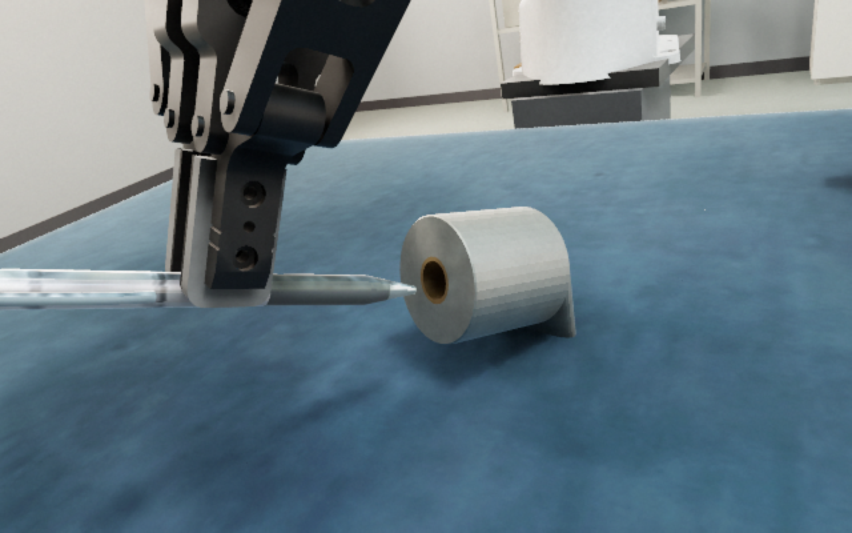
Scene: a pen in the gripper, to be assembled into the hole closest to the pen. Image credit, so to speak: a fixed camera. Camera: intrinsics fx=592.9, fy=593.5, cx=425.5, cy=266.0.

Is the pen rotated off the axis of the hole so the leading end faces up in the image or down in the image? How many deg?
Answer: 8° down
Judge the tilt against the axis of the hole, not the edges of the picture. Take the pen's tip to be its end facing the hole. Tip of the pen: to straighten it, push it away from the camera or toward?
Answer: Toward
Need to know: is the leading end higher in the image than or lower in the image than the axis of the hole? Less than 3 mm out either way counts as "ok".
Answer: ok
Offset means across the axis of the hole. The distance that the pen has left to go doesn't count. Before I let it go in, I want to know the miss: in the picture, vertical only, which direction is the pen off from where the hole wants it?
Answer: Down
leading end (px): (414, 289)
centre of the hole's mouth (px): (434, 280)
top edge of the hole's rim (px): (430, 260)
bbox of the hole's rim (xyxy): [422, 260, 445, 300]
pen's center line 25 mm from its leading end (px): (351, 289)
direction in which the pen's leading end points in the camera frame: [0.78, 0.03, 0.62]
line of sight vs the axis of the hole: 56°
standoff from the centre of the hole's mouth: 9 mm
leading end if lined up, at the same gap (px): (413, 283)
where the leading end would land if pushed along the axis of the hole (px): (435, 286)
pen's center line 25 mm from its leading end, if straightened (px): (349, 301)
